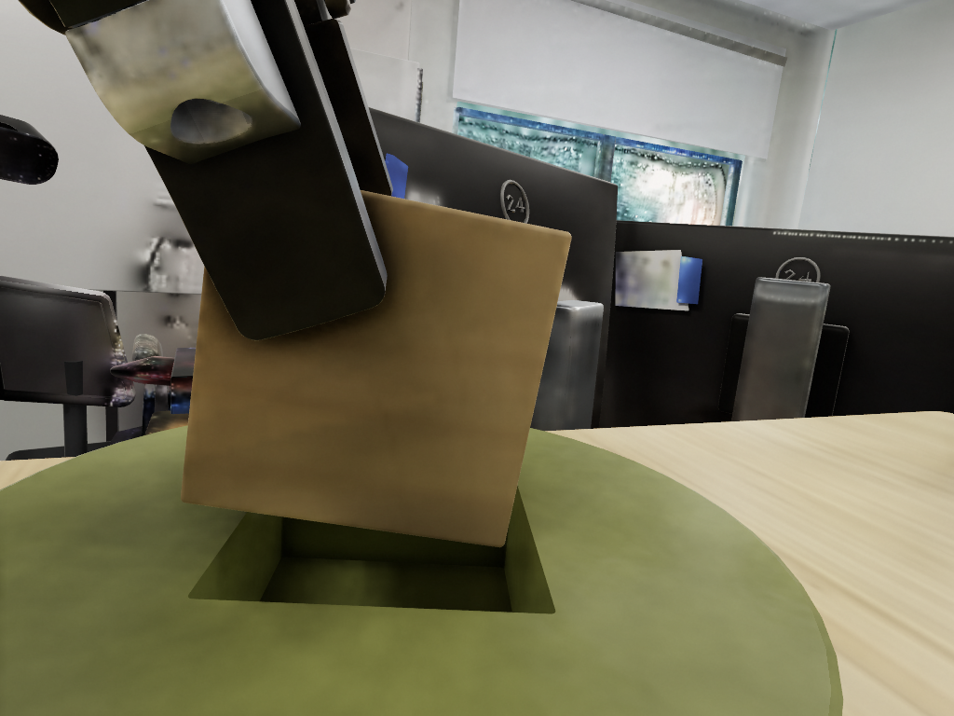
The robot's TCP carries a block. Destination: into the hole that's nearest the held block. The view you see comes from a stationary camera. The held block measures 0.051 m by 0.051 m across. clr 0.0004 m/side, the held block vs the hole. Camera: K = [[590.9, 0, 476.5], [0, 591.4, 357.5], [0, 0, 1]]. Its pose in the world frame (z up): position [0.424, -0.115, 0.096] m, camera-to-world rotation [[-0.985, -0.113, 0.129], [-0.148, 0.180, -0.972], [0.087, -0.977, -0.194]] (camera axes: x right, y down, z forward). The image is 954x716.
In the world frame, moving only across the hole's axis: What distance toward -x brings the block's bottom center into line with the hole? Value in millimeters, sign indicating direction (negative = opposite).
9

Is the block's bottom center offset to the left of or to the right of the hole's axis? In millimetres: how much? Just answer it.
6 mm left

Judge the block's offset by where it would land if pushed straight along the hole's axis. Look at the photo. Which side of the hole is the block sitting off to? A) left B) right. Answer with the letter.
A

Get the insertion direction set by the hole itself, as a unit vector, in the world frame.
[0.00, 0.00, -1.00]

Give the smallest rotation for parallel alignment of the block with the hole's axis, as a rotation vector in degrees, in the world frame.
[-1, 6, 0]

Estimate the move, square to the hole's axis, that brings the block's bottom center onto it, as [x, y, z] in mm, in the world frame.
[-8.6, 9.3, 0.0]

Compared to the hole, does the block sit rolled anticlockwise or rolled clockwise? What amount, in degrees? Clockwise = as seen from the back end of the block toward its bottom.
1° anticlockwise

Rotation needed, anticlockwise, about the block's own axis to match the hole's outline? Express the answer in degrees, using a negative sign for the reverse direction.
-1

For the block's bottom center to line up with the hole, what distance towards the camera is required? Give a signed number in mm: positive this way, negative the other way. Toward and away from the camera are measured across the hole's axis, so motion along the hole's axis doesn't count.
11

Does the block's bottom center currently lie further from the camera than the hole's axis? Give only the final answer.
Yes

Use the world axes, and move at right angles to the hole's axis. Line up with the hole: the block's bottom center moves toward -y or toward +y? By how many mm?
9 mm +y

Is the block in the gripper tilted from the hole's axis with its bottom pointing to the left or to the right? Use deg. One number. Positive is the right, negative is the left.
-6

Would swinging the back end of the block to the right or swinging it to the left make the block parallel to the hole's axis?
Left

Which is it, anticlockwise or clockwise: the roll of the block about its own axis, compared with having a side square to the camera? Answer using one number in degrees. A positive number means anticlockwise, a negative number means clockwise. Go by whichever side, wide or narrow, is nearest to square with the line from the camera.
-3
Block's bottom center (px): (364, 465)
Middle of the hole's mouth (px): (391, 520)
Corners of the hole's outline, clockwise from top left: (284, 459), (513, 473), (556, 614), (185, 598)
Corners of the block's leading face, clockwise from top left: (269, 408), (480, 441), (504, 550), (177, 504)
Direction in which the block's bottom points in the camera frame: [-0.19, 0.96, 0.19]
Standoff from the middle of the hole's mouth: 6 mm
